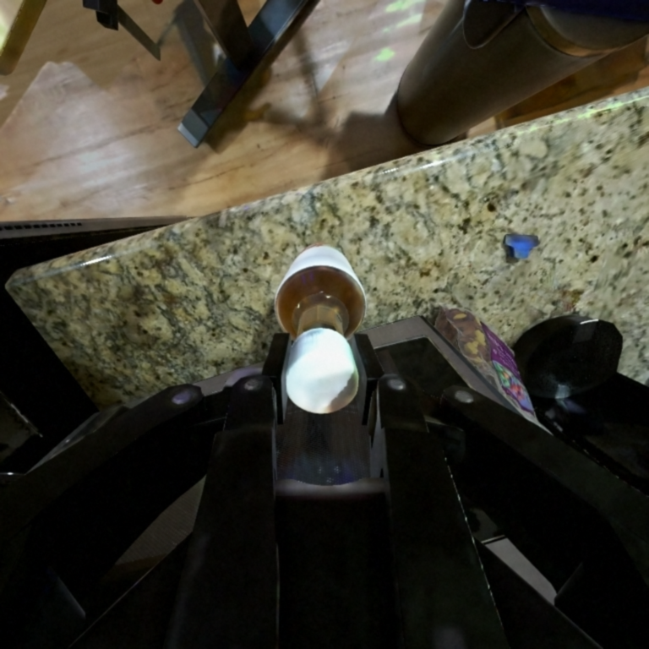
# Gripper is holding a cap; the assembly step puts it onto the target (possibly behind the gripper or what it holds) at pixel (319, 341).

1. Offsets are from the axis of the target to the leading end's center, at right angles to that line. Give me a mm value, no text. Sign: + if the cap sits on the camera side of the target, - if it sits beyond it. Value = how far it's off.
-3.3
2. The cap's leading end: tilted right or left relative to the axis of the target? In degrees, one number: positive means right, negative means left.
-1
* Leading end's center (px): [320, 356]
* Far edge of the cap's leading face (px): [320, 383]
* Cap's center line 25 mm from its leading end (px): [321, 388]
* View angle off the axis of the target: 27°
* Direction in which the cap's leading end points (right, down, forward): [-0.03, -0.39, 0.92]
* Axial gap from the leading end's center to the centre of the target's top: 9.8 mm
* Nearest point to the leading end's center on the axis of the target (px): [319, 350]
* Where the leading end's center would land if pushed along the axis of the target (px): [320, 347]
